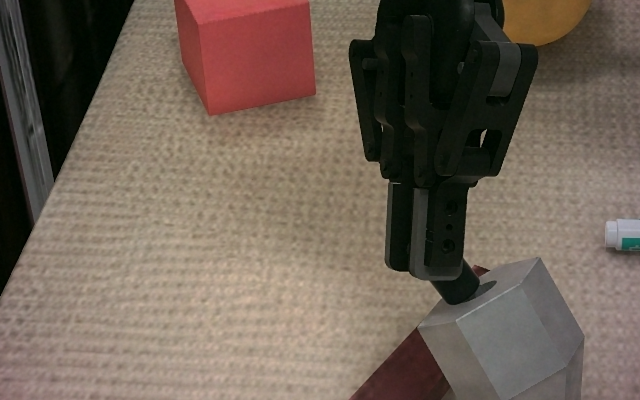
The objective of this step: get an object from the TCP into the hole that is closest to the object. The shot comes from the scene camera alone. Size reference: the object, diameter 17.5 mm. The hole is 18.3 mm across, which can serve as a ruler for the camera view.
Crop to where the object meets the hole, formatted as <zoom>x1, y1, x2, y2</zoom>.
<zoom>390, 250, 500, 360</zoom>
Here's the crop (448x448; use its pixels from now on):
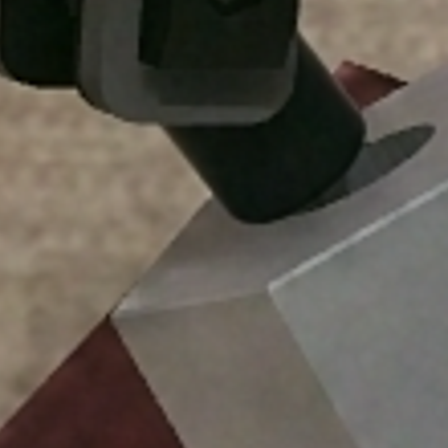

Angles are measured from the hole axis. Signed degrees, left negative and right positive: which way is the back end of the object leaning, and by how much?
-7°

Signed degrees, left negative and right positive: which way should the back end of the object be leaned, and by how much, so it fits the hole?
+7°

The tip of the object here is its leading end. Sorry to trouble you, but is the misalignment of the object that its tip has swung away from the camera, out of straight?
Yes

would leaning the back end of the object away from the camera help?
yes

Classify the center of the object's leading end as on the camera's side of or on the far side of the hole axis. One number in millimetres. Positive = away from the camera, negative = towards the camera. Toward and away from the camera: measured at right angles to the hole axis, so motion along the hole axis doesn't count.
0

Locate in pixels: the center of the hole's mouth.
(358, 169)

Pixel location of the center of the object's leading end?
(303, 174)

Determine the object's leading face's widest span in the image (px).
165 px

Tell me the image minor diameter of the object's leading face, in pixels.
67 px

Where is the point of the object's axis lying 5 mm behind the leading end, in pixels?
(276, 139)

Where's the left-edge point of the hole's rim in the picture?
(281, 213)

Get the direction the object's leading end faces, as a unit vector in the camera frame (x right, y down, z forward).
[0.59, 0.75, 0.30]

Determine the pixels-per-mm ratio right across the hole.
9.5

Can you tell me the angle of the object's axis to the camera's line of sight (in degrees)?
66°

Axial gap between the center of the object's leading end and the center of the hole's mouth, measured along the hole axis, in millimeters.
2 mm

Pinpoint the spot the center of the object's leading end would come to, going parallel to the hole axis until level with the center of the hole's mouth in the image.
(314, 193)

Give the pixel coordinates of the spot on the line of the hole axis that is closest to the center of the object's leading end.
(346, 150)
